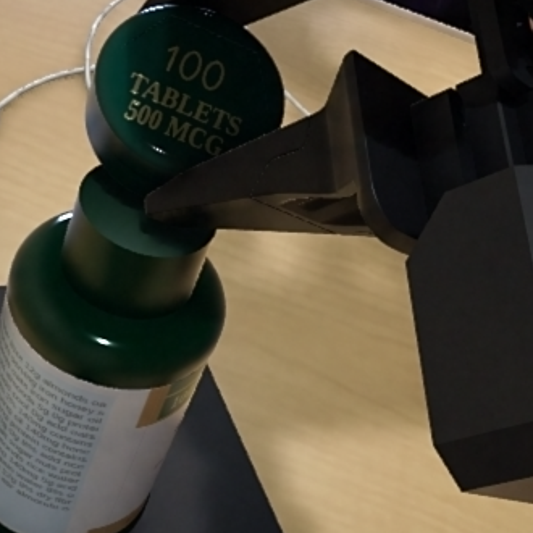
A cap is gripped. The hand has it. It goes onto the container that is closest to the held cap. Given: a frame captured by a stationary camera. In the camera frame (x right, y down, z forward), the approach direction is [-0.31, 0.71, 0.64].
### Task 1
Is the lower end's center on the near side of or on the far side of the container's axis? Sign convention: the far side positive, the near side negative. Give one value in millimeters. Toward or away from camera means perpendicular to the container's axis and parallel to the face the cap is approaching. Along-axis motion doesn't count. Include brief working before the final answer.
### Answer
Lower end at (175,125), container at (149,206)
Gap along the axis ≈ 13.9 mm
Pushed straight on, it lands at (158,173)
Its miss has a component of 34.3 px to the far side
Scale that way ≈ 2.84 px/mm
Offset = 34.3 / 2.84 = 12.1 mm
So: 12.1
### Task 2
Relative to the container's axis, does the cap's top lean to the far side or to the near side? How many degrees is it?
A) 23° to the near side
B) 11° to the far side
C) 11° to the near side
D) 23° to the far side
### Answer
A
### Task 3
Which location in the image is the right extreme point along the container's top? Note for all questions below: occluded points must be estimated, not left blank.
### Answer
(217,229)
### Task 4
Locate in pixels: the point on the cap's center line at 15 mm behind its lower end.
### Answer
(190,90)
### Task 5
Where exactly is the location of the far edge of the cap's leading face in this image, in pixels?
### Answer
(201,54)
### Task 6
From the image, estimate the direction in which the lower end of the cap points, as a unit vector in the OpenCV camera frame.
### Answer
[-0.27, 0.39, 0.88]
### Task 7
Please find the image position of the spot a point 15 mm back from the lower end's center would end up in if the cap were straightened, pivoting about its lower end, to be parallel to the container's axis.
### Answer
(194,69)
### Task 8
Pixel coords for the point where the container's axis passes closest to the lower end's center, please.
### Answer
(166,157)
